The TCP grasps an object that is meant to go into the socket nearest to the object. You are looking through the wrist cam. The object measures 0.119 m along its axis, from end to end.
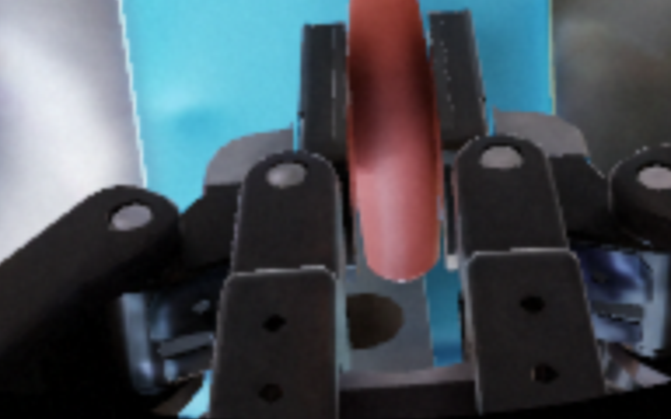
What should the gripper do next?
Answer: Move the object 7.9 mm left and 3.2 mm away from the camera. Then guide it straight in.
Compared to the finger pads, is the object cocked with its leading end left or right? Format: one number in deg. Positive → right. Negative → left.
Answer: 1
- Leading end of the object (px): (403, 266)
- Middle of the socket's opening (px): (359, 320)
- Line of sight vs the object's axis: 56°
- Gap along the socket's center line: 11.9 mm
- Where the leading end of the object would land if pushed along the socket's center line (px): (407, 327)
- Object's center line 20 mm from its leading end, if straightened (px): (395, 158)
